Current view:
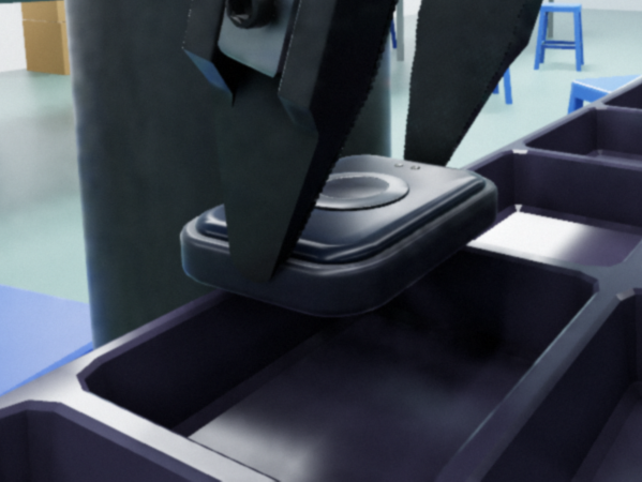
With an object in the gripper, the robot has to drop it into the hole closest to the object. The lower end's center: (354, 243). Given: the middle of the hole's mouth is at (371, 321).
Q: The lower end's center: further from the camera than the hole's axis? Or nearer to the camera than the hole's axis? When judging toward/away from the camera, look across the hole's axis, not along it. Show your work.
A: Lower end at (354, 243), hole at (371, 321)
Gap along the axis ≈ 7.3 mm
Pushed straight in, it lands at (354, 282)
Its miss has a component of 40.2 px further from the camera
Scale that way ≈ 2.71 px/mm
Offset = 40.2 / 2.71 = 14.8 mm
Final answer: Further

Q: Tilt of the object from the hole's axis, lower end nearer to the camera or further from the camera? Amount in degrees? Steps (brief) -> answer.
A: If it were straight, the object would be seen about 68° from end-on
It's seen about 68° from end-on
Its upper end leans 68 - 68 = 0°
Final answer: 0°

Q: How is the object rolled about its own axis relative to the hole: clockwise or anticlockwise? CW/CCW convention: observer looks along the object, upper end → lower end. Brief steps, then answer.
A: Across its lower end, its midline runs from (272, 225) to (447, 265)
Matched to the hole, that would run from (274, 224) to (445, 266)
So it's rolled about 2° anticlockwise
Final answer: Anticlockwise
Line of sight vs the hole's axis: 62°
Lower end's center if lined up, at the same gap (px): (371, 278)
